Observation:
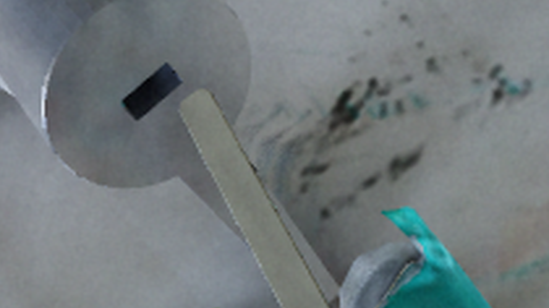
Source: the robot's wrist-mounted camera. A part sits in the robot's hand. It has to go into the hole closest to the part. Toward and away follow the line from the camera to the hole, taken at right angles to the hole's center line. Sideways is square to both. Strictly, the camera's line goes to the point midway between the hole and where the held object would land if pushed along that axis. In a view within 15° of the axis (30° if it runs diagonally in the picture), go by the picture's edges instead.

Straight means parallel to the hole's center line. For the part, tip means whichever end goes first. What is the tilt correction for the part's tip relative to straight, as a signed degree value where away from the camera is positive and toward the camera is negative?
+11.6°
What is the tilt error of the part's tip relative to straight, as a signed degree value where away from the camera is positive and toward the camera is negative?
-11.6°
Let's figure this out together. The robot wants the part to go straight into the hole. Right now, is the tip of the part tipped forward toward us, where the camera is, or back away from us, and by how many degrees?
Forward toward us, 11.6 degrees.
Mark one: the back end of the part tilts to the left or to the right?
left
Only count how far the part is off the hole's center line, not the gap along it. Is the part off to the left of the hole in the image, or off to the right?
It's off to the right.
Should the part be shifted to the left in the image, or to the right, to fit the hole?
It should be shifted to the left.
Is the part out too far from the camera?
Yes
